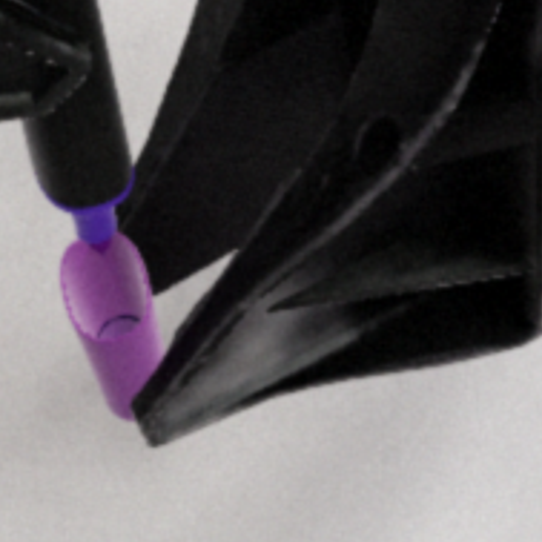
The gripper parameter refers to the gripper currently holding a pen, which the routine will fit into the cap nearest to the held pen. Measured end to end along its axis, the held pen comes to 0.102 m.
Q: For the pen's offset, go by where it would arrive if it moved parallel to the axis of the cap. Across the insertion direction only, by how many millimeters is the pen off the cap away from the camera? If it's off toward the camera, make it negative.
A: +8 mm

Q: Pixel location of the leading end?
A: [101, 250]

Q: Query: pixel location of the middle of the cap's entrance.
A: [104, 283]

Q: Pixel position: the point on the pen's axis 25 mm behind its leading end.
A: [80, 161]

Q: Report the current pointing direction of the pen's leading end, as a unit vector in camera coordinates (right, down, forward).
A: [0.10, 0.68, 0.72]

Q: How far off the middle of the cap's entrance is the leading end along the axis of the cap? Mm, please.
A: 0 mm

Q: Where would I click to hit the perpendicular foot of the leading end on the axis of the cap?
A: [103, 282]

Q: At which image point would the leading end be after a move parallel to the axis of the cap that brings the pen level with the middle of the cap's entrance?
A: [101, 250]

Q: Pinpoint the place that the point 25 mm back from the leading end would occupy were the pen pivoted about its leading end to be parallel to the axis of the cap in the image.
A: [73, 161]

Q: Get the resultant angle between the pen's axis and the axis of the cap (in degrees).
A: 3
